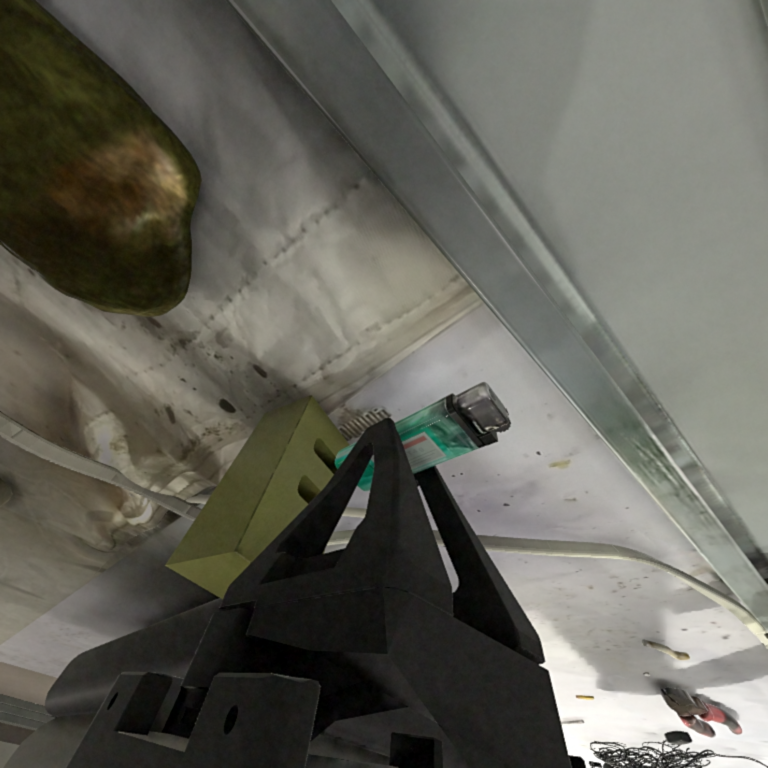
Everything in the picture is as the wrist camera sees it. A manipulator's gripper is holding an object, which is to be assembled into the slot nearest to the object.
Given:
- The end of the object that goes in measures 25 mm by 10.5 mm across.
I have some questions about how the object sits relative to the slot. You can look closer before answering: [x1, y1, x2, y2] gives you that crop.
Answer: [190, 280, 550, 640]
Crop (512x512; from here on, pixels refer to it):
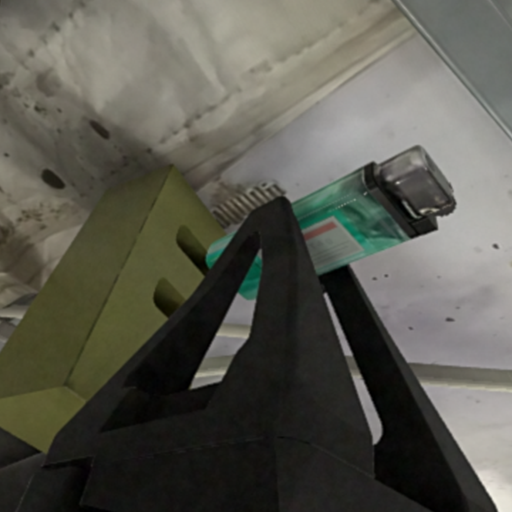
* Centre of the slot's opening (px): (176, 308)
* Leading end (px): (231, 272)
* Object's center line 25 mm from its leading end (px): (284, 248)
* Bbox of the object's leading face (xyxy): [204, 243, 255, 301]
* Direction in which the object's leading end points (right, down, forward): [-0.75, 0.45, 0.48]
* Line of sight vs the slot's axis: 53°
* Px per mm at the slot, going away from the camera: 1.7
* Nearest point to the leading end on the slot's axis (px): (236, 293)
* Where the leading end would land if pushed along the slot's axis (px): (171, 288)

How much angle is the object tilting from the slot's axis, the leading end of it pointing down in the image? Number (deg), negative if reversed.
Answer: 6

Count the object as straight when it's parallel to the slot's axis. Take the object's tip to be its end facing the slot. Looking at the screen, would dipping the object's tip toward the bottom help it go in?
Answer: No

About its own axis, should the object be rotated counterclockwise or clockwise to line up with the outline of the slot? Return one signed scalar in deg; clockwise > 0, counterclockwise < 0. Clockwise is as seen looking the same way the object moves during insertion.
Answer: -3

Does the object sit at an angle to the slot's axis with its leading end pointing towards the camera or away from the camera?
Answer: Away

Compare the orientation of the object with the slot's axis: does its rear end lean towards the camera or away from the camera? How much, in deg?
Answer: 12° towards

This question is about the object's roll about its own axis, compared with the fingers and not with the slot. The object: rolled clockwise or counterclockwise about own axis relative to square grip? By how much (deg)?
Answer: 6° clockwise
